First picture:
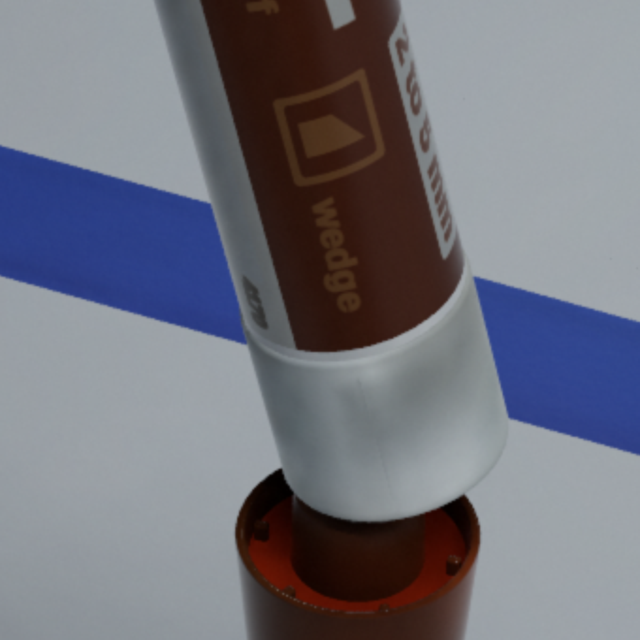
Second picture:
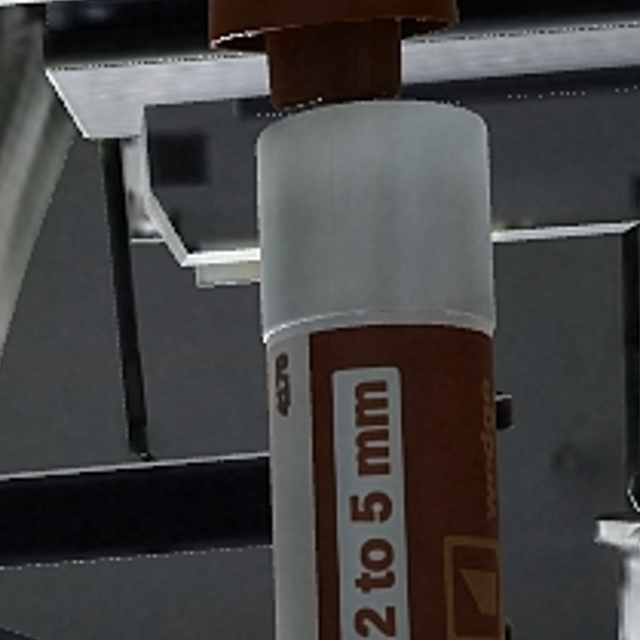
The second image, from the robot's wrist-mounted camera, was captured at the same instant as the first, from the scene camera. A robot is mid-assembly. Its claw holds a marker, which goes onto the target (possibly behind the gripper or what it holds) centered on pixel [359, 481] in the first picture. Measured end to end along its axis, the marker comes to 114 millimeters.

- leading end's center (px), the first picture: (396, 446)
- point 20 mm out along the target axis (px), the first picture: (363, 285)
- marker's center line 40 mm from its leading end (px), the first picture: (286, 34)
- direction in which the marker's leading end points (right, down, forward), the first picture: [0.16, 0.76, 0.63]
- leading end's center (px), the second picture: (370, 133)
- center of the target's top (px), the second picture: (336, 107)
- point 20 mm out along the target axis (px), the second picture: (351, 367)
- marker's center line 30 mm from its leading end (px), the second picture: (384, 515)
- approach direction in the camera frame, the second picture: [-0.07, -0.99, -0.13]
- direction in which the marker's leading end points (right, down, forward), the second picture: [-0.02, -1.00, 0.09]
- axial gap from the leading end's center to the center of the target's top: 2.1 mm
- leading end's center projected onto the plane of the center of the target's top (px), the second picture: (369, 106)
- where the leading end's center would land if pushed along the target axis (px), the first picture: (396, 466)
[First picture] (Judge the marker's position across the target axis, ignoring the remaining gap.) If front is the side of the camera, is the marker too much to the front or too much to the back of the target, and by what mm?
Too much to the back, 1.7 mm.
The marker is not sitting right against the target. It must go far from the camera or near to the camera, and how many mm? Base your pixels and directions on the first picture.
Near to the camera, by 1.7 mm.
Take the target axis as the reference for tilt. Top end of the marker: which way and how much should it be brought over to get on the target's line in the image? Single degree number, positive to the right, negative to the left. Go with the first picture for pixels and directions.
12.7°
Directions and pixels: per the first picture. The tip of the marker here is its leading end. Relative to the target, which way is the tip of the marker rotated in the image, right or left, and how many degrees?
Right, 12.7 degrees
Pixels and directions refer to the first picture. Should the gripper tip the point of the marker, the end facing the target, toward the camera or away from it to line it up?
Away from it
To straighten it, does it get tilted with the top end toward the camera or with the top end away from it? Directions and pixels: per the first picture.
Top toward
